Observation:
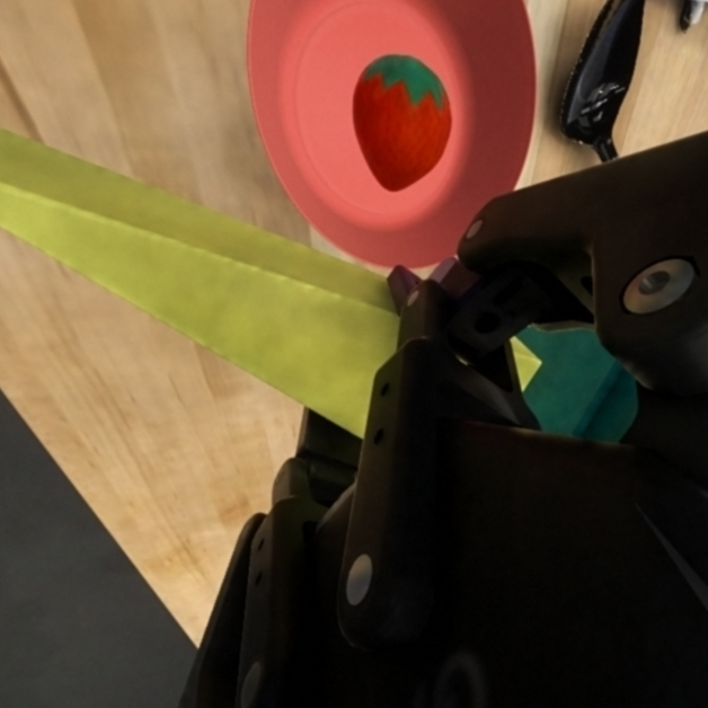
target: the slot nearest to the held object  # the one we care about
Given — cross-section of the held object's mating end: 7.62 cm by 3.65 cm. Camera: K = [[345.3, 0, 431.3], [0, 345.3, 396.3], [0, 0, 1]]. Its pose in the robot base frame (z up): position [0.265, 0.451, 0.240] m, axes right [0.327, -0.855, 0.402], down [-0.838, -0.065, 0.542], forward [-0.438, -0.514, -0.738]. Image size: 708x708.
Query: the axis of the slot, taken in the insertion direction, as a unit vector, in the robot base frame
[0.00, -1.00, 0.00]
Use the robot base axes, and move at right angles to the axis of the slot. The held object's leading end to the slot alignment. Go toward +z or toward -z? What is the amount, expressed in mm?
0 mm
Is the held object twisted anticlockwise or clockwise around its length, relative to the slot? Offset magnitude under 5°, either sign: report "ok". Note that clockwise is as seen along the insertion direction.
clockwise
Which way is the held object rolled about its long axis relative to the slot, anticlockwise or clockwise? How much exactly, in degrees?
6° clockwise
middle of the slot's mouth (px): (613, 417)
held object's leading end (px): (475, 409)
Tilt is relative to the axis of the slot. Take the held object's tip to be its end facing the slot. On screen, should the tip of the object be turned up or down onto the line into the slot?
up
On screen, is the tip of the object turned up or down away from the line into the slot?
down
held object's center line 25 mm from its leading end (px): (430, 402)
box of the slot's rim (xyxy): [563, 348, 680, 484]
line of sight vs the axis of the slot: 31°
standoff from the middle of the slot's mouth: 109 mm
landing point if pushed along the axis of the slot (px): (613, 417)
